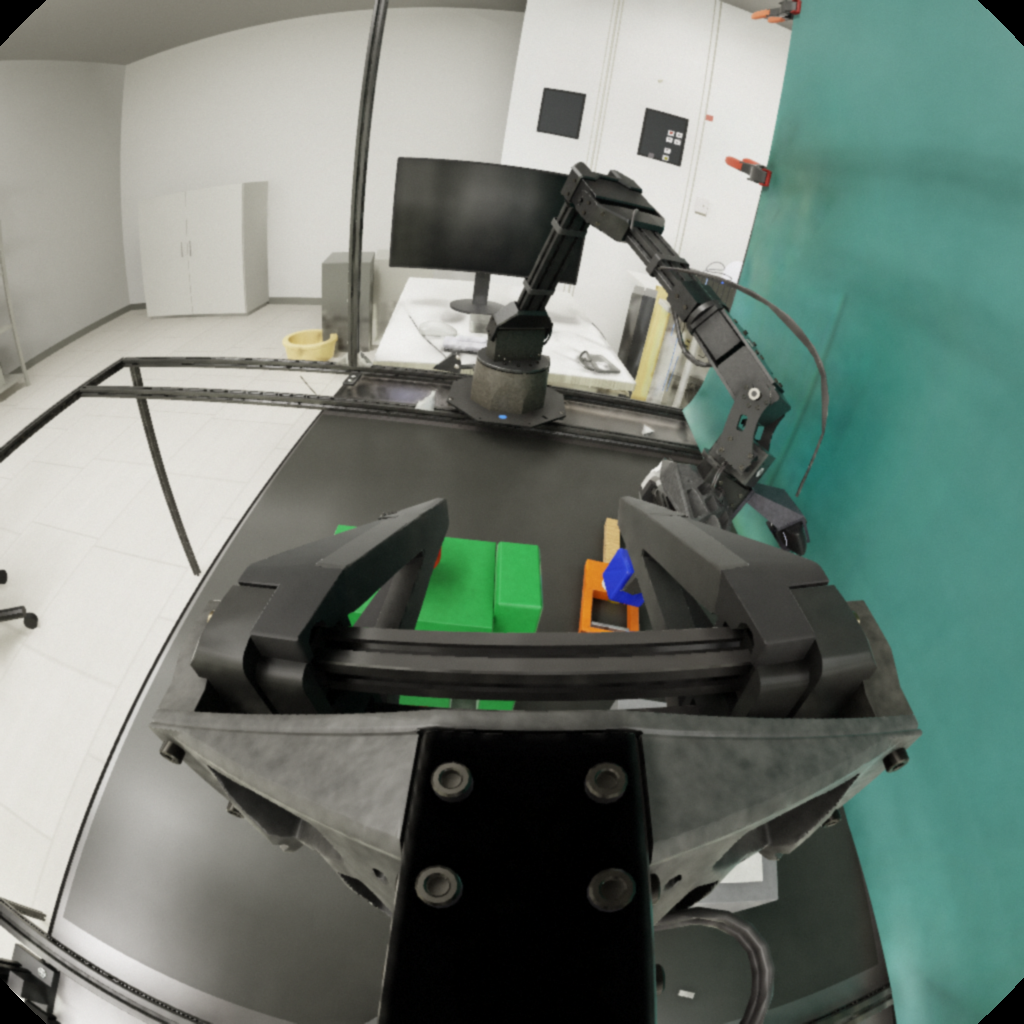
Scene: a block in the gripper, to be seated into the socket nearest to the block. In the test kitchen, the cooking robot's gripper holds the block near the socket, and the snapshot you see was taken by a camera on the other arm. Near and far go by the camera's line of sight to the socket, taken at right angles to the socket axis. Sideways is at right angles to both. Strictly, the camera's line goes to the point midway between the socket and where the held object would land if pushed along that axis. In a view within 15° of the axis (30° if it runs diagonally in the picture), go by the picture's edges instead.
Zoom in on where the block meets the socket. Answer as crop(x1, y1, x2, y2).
crop(540, 560, 660, 680)
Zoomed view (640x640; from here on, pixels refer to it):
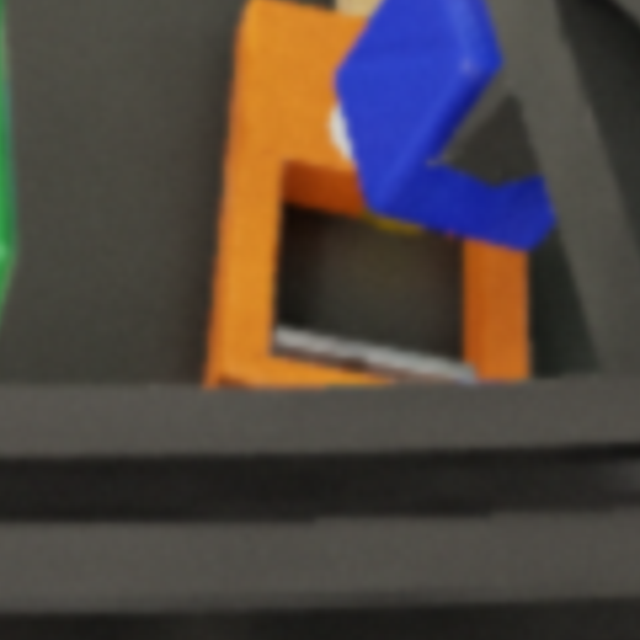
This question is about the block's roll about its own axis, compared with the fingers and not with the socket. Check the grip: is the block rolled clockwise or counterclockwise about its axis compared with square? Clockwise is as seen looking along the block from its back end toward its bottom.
Counterclockwise
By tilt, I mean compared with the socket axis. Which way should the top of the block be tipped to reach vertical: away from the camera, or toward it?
toward
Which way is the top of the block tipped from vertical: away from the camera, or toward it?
away
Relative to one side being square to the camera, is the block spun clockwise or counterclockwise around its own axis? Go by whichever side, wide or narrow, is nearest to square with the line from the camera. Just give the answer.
Counterclockwise
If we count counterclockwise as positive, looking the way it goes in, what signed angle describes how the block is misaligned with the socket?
10°
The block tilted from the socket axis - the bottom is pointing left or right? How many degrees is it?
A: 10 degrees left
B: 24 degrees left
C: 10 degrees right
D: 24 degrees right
A
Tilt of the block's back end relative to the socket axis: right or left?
Right
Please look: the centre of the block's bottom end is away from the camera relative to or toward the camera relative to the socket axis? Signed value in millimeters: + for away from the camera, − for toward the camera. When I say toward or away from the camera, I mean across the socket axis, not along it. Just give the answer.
0.4
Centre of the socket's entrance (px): (381,273)
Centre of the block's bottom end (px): (427,169)
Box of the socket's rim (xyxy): [268, 155, 486, 397]
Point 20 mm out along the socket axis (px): (409,208)
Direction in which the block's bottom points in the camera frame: [-0.37, 0.78, 0.50]
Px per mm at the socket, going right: 4.9
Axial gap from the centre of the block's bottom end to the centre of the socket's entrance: 31.1 mm
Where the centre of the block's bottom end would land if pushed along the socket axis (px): (383,272)
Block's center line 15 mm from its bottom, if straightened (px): (449,117)
